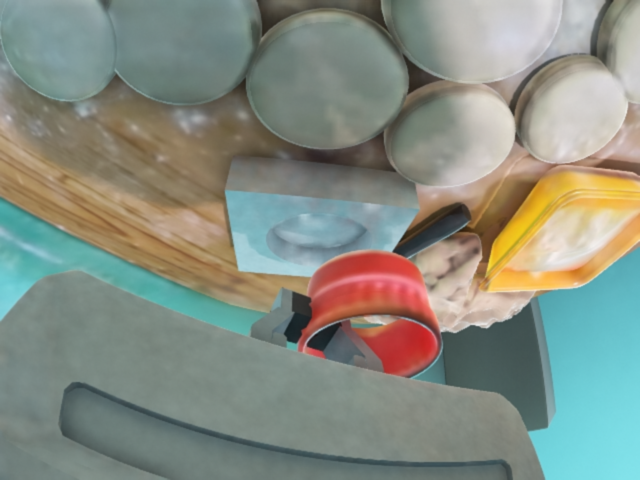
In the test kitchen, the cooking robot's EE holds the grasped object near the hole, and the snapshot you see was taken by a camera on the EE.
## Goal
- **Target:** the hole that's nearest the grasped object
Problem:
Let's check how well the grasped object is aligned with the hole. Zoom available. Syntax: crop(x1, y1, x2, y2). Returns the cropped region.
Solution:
crop(220, 30, 560, 370)
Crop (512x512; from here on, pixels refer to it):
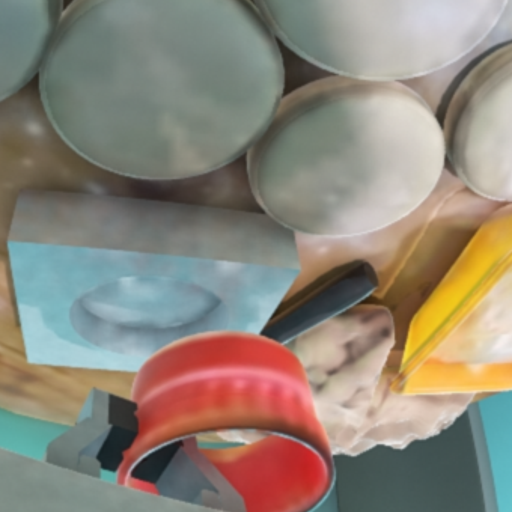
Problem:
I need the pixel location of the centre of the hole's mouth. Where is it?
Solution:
x=148, y=321
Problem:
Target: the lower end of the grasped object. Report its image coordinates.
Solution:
x=220, y=398
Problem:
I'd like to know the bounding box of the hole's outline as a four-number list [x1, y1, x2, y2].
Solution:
[69, 275, 228, 356]
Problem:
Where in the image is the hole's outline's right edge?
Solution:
x=228, y=320
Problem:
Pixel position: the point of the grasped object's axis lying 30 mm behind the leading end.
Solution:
x=224, y=465
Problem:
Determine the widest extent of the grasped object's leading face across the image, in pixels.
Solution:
177 px
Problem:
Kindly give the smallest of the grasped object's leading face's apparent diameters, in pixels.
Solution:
119 px
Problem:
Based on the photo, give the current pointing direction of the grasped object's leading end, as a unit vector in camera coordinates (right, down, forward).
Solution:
[0.04, -0.62, 0.78]
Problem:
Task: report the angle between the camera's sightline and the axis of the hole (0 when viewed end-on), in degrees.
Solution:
60 degrees
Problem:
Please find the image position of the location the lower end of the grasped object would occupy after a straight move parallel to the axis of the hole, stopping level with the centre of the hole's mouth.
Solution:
x=215, y=301
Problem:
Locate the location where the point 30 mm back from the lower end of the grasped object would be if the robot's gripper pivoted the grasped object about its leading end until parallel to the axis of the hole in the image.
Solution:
x=223, y=478
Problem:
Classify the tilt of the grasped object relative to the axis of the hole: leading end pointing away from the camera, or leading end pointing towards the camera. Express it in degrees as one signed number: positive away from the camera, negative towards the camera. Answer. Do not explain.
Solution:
21
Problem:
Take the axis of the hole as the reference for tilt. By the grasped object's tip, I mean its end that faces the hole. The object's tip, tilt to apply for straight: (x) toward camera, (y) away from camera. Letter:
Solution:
x
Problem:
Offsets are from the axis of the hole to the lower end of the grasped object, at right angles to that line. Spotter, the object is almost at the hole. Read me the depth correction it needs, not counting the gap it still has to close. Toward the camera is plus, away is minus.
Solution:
-16 mm
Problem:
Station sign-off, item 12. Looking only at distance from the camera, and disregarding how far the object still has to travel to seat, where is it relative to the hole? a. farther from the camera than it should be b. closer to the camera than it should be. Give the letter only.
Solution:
b
